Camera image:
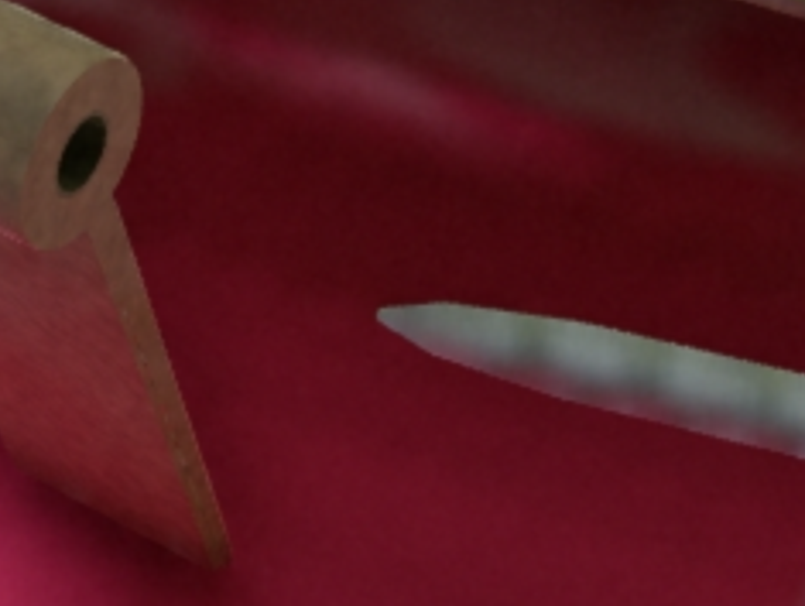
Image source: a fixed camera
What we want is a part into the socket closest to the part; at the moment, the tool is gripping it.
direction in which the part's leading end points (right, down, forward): [-0.88, -0.28, 0.39]
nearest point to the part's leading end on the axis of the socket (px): (377, 297)
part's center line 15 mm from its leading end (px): (619, 371)
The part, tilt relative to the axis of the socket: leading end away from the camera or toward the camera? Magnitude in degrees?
1 deg toward
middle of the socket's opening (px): (82, 154)
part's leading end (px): (379, 314)
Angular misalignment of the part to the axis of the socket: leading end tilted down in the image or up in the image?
down
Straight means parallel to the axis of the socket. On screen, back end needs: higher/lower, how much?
Lower, 11°
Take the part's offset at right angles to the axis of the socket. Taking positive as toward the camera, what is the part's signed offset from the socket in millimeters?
-1 mm
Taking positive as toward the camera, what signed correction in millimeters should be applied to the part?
+1 mm
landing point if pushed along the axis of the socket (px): (85, 171)
